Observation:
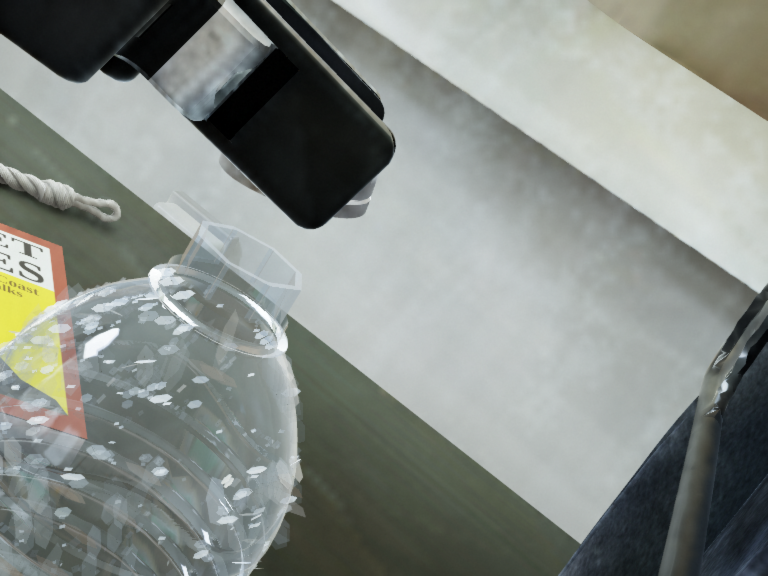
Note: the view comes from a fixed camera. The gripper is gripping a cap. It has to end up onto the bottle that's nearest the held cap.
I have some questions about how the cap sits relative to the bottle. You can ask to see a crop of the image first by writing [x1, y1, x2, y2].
[110, 50, 400, 340]
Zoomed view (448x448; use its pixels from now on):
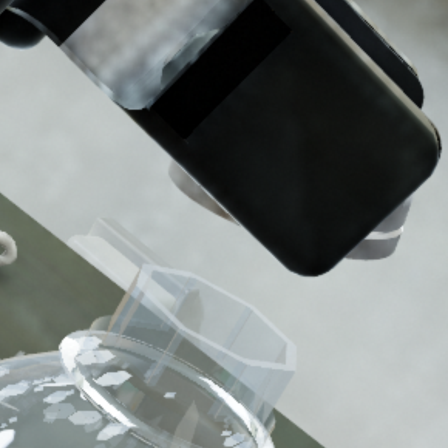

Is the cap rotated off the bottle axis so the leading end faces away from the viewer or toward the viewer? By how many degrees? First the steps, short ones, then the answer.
If it were straight, the cap would be seen about 76° from end-on
It's seen about 75° from end-on
Its rear end leans 76 - 75 = 1° toward the viewer, so its leading end points away from the viewer
Answer: Away, 1°

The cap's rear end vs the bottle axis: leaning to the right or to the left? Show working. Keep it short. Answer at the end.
Leading end at (282, 209)
10 mm back along its center line: (310, 131)
If it were straight, that would be at (324, 138)
The difference has a component of 15.8 px to the left
At about 8.61 px/mm, that's 15.8 / 8.61 = 1.8 mm
Its rear end leans asin(1.8 / 10) = 10° that way, so its leading end points to the right
Answer: Left
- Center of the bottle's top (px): (219, 316)
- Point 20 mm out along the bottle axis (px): (301, 178)
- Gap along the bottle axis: 15.5 mm
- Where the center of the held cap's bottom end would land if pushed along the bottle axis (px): (218, 317)
